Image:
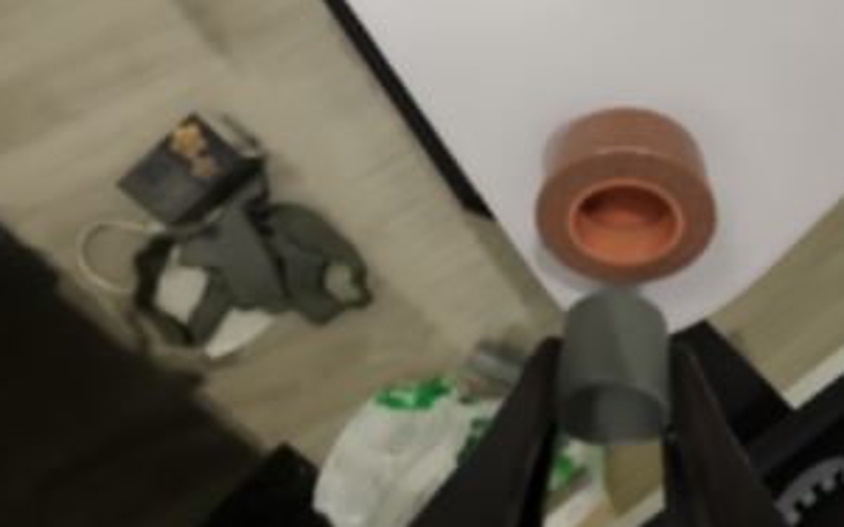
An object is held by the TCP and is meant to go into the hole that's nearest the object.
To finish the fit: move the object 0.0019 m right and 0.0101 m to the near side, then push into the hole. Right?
No. Swing the object's back end 4.3° to the far side, pivoting on its leading end. Then make that move, and push it straight in.
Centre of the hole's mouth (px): (625, 225)
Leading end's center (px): (614, 327)
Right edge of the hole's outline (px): (677, 227)
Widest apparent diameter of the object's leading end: 104 px
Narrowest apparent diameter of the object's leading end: 68 px
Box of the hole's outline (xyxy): [573, 185, 677, 261]
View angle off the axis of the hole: 42.9°
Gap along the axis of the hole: 0.0261 m
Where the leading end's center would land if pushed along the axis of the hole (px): (617, 250)
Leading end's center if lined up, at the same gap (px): (623, 302)
